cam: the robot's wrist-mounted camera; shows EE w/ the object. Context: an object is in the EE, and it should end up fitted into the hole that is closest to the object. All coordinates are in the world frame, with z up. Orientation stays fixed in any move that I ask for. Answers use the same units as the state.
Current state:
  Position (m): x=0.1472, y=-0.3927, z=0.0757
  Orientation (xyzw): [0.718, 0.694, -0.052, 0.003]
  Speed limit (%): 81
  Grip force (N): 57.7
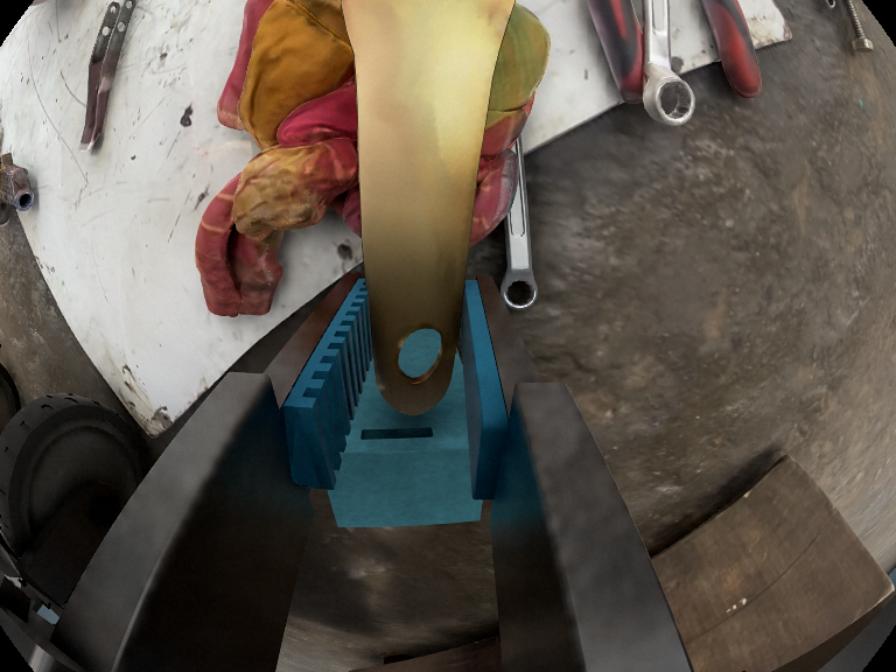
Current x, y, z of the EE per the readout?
x=0.1472, y=-0.3927, z=0.0757
